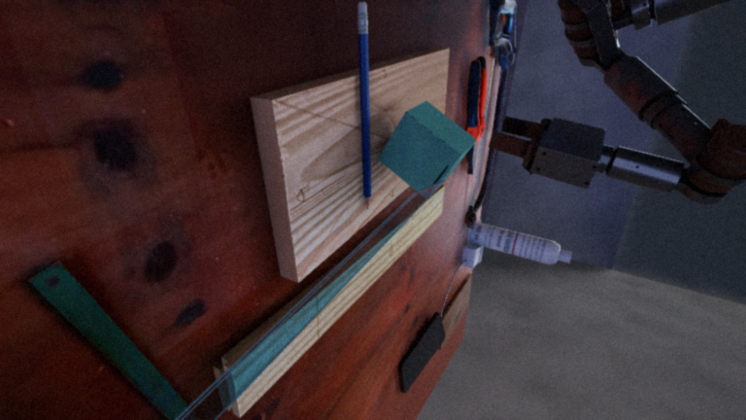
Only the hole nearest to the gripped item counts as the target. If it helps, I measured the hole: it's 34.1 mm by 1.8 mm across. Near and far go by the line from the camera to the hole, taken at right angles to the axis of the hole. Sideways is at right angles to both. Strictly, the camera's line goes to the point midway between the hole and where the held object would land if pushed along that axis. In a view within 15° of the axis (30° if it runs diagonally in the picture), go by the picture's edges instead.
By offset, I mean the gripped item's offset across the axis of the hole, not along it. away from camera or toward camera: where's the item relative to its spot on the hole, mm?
away from camera, 2.0 mm

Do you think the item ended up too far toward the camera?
No

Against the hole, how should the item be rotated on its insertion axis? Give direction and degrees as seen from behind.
Anticlockwise 26°

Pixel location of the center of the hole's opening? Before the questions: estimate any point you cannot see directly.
(437, 179)

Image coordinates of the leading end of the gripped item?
(430, 186)

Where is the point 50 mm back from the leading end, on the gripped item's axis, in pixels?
(405, 211)

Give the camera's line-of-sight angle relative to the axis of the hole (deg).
31°

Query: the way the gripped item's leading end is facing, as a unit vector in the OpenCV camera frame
[0.50, -0.43, 0.75]

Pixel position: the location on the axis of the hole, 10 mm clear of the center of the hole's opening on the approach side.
(433, 183)

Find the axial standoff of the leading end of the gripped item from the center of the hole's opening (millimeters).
13.8 mm

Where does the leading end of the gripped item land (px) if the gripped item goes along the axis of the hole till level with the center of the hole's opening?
(436, 180)

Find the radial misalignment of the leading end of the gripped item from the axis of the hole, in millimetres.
2.0 mm
